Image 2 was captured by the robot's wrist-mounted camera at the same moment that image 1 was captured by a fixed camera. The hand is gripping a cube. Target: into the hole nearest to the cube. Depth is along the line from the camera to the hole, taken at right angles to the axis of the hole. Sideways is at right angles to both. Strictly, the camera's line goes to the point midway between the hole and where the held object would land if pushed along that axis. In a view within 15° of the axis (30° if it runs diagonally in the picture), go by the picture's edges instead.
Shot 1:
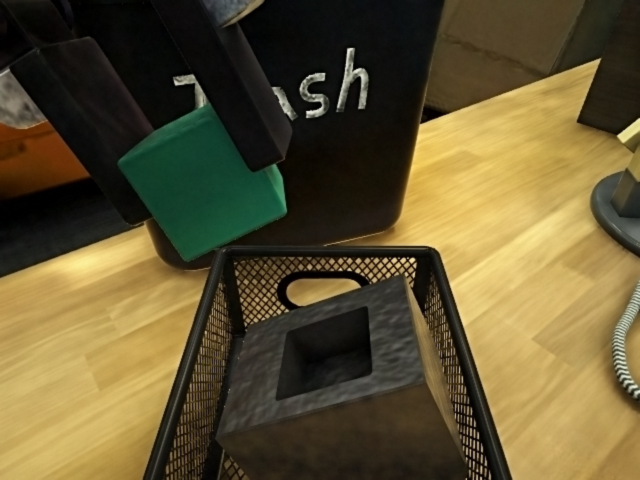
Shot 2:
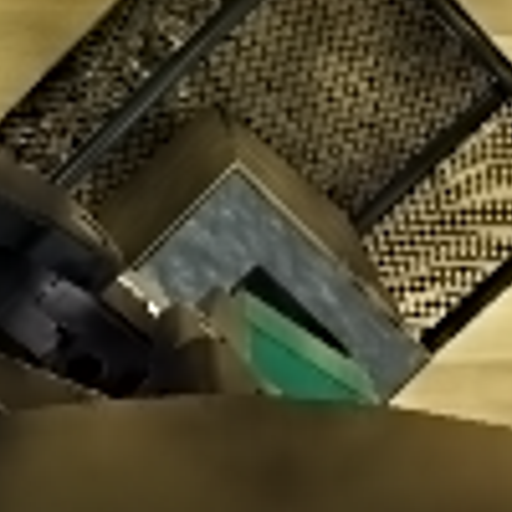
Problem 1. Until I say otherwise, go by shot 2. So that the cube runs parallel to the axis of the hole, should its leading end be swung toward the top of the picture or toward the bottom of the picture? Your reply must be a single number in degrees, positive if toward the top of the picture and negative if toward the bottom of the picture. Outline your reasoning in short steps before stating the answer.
Leading end at (260,390)
10 mm back along its center line: (261,406)
If it were straight, that would be at (261,406)
The difference has a component of 0.2 px toward the bottom of the picture
At about 6.16 px/mm, that's 0.2 / 6.16 = 0.0 mm
Its back end leans asin(0.0 / 10) = 0° that way
=> 0
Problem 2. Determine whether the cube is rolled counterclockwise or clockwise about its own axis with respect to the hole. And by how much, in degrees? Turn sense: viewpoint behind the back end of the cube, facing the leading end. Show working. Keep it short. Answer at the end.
Across its leading end, its midline runs from (196,347) to (324,432)
Matched to the hole, that would run from (205,337) to (315,442)
So it's rolled about 10° counterclockwise
=> 10 degrees counterclockwise
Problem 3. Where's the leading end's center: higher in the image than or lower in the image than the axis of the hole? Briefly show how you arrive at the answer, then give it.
Leading end at (260,390), hole at (259,356)
Gap along the axis ≈ 44.6 mm
Pushed straight in, it lands at (259,337)
Its miss has a component of 18.7 px toward the top of the picture
Scale that way ≈ 4.8 px/mm
Offset = 18.7 / 4.8 = 3.9 mm
=> higher
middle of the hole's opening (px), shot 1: (324,350)
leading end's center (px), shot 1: (239,217)
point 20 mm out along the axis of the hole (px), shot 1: (292,297)
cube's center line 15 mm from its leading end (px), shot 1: (206,164)
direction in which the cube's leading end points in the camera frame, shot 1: [0.42, 0.80, 0.44]
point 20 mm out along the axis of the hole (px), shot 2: (259,378)
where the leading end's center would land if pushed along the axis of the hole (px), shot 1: (316,345)
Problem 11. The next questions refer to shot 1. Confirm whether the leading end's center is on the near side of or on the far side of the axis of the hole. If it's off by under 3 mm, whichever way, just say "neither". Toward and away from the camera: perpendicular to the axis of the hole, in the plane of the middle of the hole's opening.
far side
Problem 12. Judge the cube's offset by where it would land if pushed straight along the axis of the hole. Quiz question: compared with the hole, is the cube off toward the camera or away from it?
Away from it
